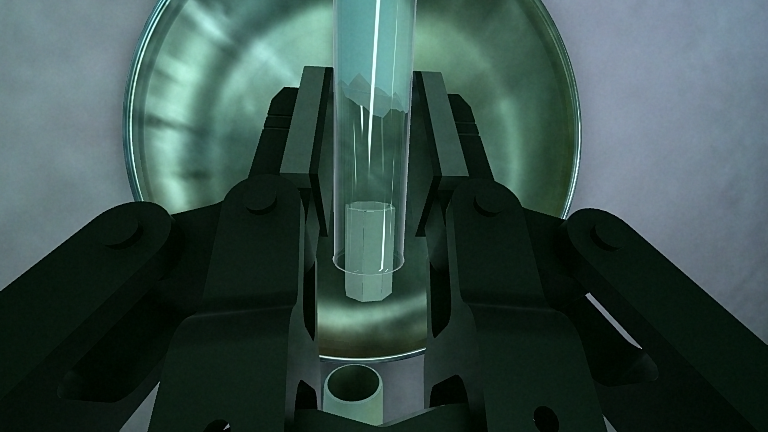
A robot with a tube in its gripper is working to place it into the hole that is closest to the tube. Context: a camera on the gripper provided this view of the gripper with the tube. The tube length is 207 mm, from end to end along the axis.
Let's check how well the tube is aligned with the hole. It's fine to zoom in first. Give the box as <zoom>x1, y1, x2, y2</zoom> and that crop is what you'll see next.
<zoom>240, 52, 620, 432</zoom>
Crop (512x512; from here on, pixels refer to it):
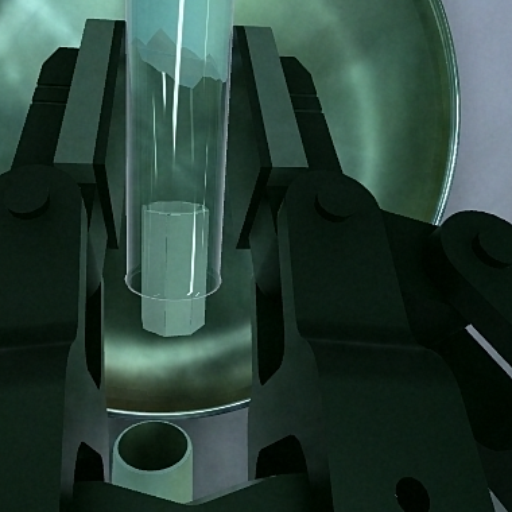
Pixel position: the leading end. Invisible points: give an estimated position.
(172,320)
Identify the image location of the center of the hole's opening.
(153,444)
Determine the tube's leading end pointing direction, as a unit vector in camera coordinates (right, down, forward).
[-0.03, 0.97, 0.24]
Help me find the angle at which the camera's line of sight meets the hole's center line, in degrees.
51.6
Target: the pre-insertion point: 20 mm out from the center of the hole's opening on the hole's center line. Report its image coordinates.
(154,363)
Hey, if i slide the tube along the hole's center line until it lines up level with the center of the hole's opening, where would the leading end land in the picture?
(169,435)
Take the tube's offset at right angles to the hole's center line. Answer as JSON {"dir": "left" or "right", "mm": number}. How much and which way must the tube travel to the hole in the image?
{"dir": "left", "mm": 3.8}
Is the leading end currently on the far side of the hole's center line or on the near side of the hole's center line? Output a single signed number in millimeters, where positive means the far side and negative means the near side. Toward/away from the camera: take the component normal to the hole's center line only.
+3.0
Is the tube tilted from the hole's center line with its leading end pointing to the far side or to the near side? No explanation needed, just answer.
Far side
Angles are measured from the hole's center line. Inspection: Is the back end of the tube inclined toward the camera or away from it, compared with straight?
The back end is inclined 3.9° toward the camera.
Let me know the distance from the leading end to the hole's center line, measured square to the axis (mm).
4.8
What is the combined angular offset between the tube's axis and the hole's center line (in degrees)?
3.9
